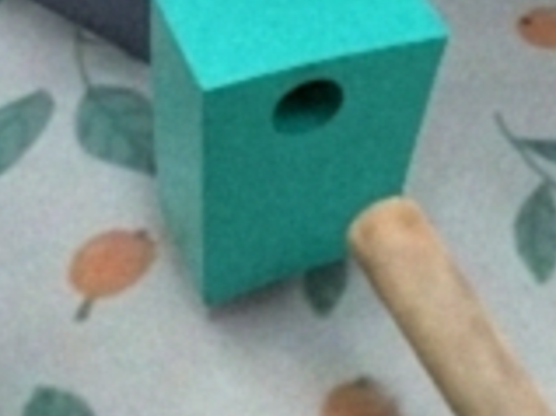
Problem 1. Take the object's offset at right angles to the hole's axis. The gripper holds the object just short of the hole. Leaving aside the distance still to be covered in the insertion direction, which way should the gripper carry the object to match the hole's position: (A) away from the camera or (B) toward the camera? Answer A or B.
A
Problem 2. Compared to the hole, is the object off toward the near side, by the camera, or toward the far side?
Toward the near side, 2.0 mm.
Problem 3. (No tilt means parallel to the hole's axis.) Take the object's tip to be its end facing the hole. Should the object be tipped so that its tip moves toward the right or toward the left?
Its tip should move toward the right.
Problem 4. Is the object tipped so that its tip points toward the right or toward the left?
Its tip points toward the left.
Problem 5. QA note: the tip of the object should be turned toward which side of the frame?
Right
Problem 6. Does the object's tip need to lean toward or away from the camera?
It needs to lean away from the camera.
